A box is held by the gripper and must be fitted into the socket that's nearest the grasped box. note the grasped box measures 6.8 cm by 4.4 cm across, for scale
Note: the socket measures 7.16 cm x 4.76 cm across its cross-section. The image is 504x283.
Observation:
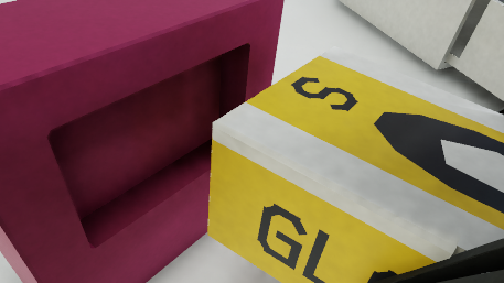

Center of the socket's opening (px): (173, 142)
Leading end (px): (272, 134)
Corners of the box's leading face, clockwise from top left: (209, 120), (333, 43), (306, 142), (205, 235)
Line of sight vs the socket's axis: 54°
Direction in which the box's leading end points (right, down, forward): [-0.83, -0.47, 0.29]
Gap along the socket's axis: 22.2 mm
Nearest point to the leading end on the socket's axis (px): (223, 177)
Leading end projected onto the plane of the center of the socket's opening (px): (224, 105)
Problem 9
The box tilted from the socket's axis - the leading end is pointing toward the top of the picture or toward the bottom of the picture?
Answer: Down
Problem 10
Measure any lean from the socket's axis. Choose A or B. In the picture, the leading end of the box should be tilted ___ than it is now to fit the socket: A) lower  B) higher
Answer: B
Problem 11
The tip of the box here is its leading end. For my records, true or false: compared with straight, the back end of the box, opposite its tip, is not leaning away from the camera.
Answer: False
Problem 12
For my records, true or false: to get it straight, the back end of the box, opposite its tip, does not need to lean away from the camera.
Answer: True
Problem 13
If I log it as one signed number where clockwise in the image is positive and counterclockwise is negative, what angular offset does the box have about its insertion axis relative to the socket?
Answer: 3°
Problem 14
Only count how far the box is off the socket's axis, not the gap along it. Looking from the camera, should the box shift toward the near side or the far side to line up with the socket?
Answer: Near side
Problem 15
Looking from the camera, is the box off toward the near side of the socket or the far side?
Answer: Far side
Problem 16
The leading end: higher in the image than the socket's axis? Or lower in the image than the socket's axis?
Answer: Higher
